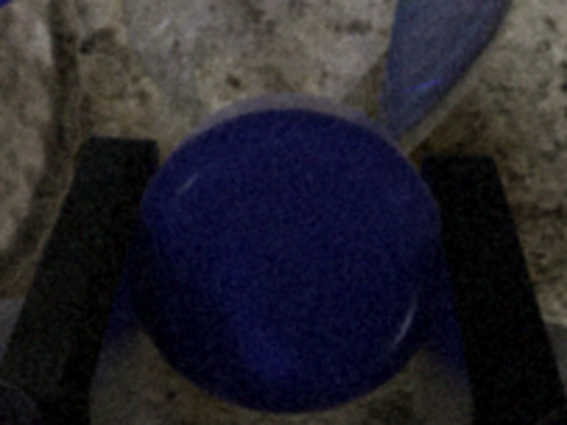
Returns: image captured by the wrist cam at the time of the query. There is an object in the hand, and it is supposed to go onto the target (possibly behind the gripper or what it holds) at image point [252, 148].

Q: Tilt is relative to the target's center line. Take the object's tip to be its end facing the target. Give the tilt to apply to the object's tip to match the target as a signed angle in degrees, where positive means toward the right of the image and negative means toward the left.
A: +2°
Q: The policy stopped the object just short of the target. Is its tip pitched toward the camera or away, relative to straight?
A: Its tip is pitched away from the camera.
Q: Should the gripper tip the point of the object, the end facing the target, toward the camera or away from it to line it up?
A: Toward the camera
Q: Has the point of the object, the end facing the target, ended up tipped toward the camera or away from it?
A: Away from it
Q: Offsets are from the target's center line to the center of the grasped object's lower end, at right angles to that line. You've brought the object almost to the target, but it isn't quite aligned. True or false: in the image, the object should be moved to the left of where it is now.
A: True
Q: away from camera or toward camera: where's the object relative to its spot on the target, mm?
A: away from camera, 1 mm
